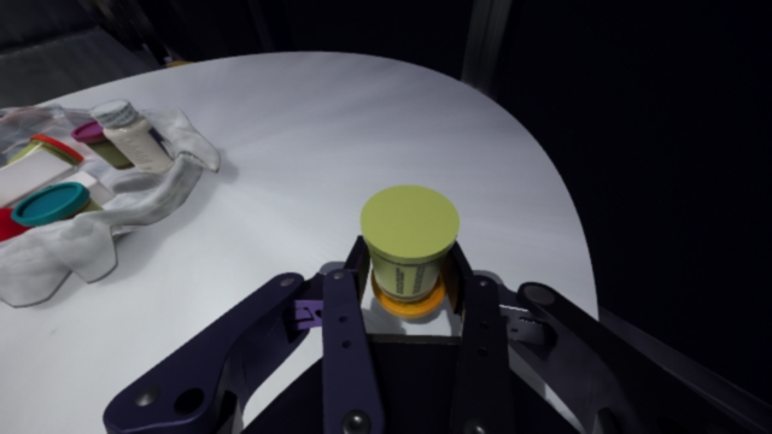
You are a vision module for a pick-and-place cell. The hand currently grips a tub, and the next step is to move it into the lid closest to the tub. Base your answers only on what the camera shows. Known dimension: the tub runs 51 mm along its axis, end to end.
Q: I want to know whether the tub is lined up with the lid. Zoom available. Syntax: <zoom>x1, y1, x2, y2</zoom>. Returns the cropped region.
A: <zoom>330, 180, 500, 350</zoom>
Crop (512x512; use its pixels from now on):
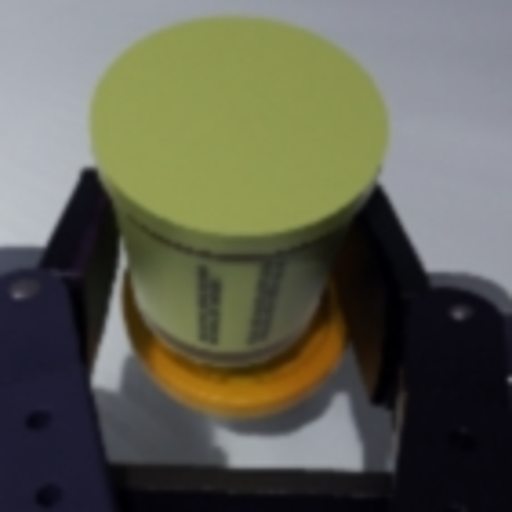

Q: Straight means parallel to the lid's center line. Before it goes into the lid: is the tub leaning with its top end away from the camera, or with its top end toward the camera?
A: away

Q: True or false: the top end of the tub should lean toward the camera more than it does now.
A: True

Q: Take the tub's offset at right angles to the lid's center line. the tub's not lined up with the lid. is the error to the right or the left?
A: to the left

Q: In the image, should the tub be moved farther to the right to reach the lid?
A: Yes

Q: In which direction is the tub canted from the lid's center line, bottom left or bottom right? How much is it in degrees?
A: Left, 1°

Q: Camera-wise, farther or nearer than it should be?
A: Nearer

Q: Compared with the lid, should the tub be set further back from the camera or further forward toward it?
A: Further back

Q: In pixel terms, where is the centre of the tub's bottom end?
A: (225, 281)

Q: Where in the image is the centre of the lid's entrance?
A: (237, 287)

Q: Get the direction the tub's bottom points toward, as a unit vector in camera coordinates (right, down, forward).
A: [0.03, 0.68, 0.73]

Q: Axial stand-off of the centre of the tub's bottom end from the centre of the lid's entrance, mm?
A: 8.2 mm

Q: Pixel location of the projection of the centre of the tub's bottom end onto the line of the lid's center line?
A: (238, 268)

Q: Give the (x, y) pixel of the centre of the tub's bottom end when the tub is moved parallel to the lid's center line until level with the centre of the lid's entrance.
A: (224, 300)

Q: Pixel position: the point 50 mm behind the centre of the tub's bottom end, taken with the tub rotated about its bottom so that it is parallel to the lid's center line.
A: (229, 124)
